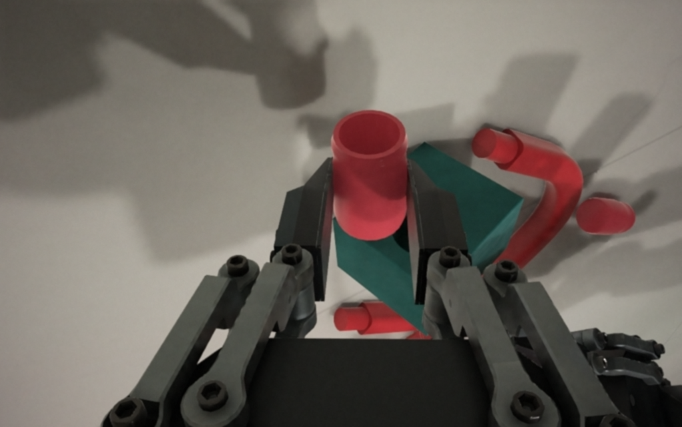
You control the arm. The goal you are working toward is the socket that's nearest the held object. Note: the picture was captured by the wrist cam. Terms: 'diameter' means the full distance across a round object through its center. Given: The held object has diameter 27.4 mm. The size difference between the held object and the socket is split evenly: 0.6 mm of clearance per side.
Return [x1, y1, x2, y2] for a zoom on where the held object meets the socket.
[220, 10, 560, 350]
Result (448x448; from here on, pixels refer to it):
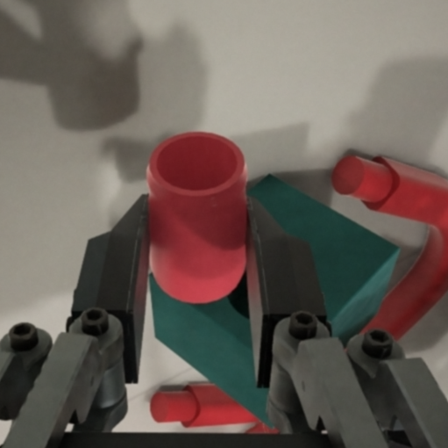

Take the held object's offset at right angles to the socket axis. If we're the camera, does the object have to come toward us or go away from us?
away from us

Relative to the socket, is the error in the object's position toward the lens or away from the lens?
Toward the lens

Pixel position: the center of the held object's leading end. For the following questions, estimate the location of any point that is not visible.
[197, 270]

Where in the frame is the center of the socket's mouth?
[268, 288]

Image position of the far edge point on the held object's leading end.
[201, 237]

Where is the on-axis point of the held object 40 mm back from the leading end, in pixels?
[196, 168]

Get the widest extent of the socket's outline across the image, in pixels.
86 px

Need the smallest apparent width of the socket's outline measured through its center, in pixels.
67 px

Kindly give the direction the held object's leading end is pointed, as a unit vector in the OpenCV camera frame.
[0.05, 0.64, 0.77]

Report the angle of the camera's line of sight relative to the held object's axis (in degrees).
39 deg

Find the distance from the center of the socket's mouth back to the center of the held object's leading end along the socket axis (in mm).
28.2 mm

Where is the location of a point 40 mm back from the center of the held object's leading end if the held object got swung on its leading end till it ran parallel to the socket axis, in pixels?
[196, 169]

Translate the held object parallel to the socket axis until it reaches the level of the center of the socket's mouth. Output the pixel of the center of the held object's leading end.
[198, 324]

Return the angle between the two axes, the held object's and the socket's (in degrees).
1 deg
